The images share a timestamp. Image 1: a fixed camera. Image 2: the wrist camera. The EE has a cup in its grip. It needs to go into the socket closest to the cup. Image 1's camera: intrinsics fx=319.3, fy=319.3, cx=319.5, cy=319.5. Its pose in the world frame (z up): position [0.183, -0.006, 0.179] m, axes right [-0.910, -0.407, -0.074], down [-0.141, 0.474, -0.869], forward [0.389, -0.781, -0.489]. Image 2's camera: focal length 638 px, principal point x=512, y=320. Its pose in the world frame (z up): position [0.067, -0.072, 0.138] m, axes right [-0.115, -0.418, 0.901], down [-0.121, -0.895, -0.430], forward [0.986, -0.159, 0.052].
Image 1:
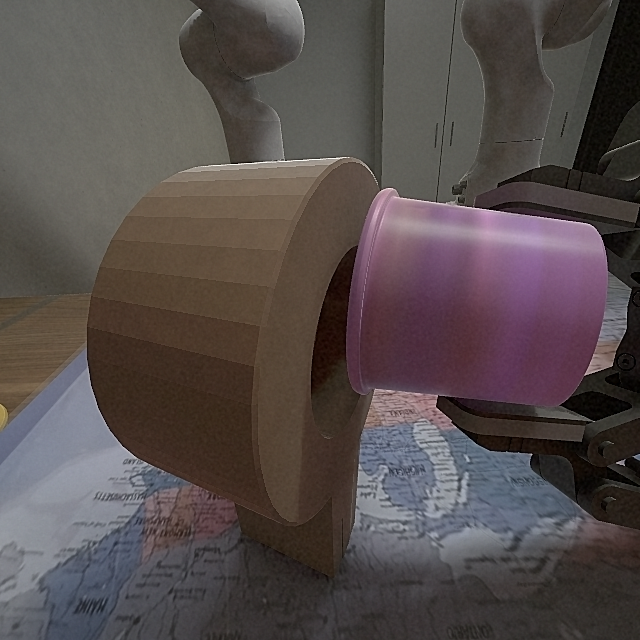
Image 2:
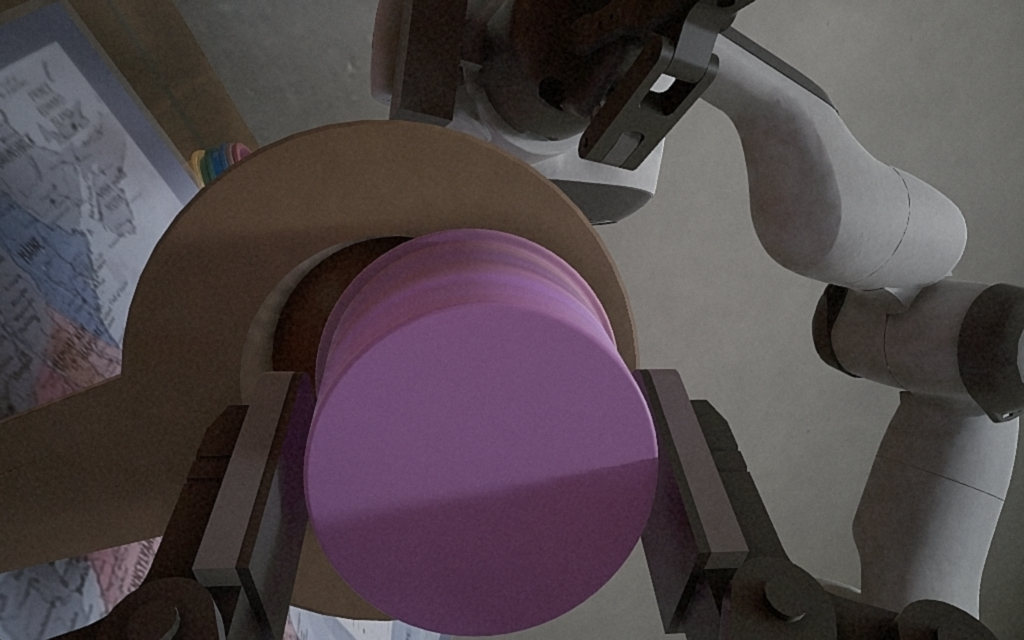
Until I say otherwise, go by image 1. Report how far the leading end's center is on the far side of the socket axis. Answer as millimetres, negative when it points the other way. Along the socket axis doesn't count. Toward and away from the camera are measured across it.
-3.7
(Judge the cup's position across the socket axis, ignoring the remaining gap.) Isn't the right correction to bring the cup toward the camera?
No
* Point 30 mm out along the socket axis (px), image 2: x=381, y=417
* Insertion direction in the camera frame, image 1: [-0.91, -0.14, 0.39]
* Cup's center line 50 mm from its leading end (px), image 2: x=484, y=467
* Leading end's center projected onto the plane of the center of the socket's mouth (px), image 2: x=469, y=373
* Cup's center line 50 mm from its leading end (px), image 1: x=544, y=315
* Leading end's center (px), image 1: x=374, y=294
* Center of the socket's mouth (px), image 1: x=352, y=341
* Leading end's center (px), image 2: x=470, y=379
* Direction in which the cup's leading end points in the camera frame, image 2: [-0.11, -0.18, 0.98]
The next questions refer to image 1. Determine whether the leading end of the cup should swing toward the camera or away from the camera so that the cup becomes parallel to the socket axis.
Away
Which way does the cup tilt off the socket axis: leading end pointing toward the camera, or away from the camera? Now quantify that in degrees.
Toward, 3.2°
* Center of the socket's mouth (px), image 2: x=392, y=382
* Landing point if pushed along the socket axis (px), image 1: x=356, y=292
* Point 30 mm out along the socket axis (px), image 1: x=438, y=357
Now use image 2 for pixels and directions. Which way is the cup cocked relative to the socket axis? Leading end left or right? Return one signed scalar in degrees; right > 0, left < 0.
0.5
